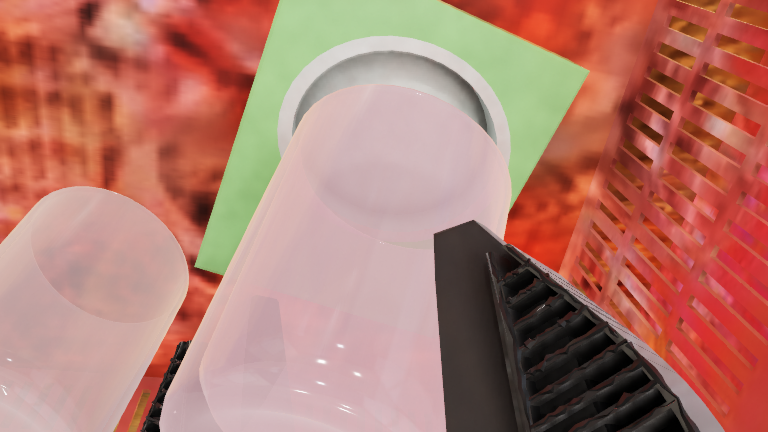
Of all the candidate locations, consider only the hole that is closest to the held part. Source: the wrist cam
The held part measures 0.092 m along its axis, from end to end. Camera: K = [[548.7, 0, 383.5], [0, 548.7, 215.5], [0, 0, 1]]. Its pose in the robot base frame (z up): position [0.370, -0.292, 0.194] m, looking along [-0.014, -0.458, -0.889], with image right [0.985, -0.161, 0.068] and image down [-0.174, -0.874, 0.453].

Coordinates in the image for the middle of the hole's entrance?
(396, 148)
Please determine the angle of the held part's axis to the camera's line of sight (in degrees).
38
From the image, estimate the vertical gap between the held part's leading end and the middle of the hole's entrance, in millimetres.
23.1
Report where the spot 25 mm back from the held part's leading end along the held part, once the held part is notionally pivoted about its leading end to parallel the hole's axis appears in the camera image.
(410, 213)
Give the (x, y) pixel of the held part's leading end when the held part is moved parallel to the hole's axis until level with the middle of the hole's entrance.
(394, 148)
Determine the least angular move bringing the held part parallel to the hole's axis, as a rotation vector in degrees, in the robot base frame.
[-11, 18, 0]
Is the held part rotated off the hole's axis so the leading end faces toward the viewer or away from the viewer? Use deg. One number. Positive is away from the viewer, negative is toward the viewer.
-10
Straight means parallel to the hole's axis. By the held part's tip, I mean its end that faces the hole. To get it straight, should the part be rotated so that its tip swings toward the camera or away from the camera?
Away from the camera
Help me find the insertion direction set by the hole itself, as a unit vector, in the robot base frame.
[0.00, 0.00, -1.00]
